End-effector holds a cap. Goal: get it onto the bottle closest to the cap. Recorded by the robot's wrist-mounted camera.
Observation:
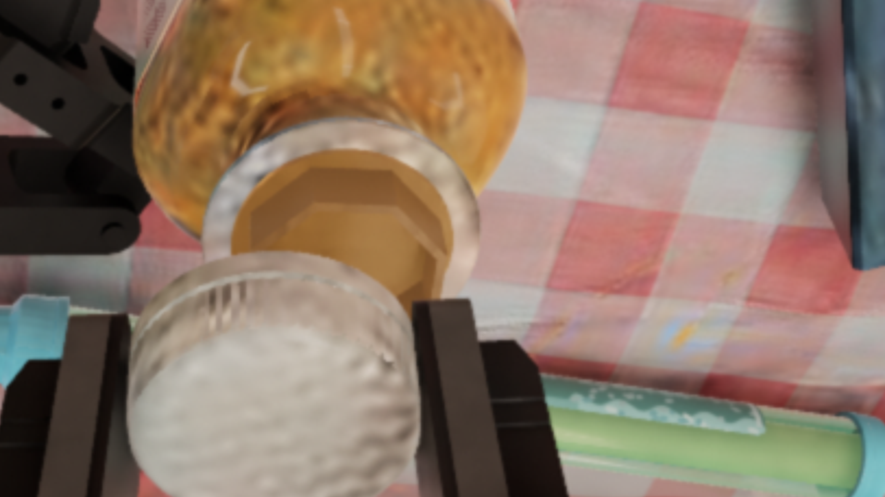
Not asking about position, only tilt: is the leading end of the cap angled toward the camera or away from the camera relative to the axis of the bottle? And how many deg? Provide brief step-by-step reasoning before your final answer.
Leading end at (273, 356)
10 mm back along its center line: (274, 416)
If it were straight, that would be at (275, 409)
The difference has a component of 7.2 px away from the camera
At about 6.3 px/mm, that's 7.2 / 6.3 = 1.1 mm
Its rear end leans asin(1.1 / 10) = 6° that way, so its leading end points toward the camera
Final answer: toward, 6°
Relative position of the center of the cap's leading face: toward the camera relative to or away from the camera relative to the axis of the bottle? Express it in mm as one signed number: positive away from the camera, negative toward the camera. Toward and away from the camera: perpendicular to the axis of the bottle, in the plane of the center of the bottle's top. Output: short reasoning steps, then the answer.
Leading end at (273, 356), bottle at (346, 286)
Gap along the axis ≈ 30.6 mm
Pushed straight on, it lands at (267, 218)
Its miss has a component of 73.7 px toward the camera
Scale that way ≈ 5.73 px/mm
Offset = 73.7 / 5.73 = 12.9 mm
Final answer: -12.9
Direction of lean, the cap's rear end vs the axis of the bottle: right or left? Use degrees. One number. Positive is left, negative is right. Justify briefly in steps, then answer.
Leading end at (273, 356)
10 mm back along its center line: (274, 416)
If it were straight, that would be at (275, 409)
The difference has a component of 2.0 px left
At about 8.37 px/mm, that's 2.0 / 8.37 = 0.2 mm
Its rear end leans asin(0.2 / 10) = 1° that way, so its leading end points right
Final answer: 1
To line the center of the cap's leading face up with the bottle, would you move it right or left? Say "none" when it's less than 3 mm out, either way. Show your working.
Leading end at (273, 356), bottle at (346, 286)
Gap along the axis ≈ 30.6 mm
Pushed straight on, it lands at (267, 218)
Its miss has a component of 73.8 px left
Scale that way ≈ 7.02 px/mm
Offset = 73.8 / 7.02 = 10.5 mm
Final answer: right
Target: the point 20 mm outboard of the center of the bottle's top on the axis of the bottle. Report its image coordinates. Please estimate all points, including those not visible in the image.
(356, 374)
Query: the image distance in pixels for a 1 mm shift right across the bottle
6.9
